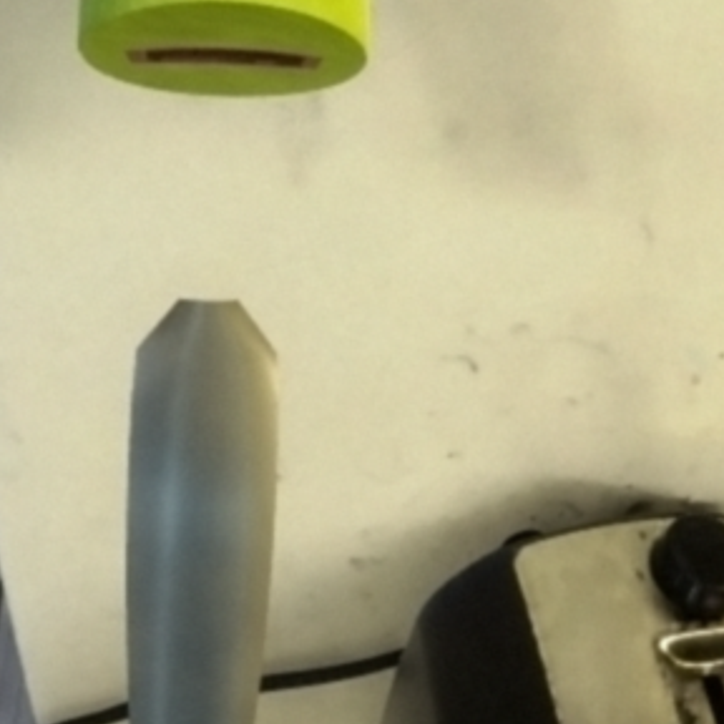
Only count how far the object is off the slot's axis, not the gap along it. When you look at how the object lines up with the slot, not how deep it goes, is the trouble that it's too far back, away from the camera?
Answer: No

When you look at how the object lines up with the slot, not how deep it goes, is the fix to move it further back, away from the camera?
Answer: Yes

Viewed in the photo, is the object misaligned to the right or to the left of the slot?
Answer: Left
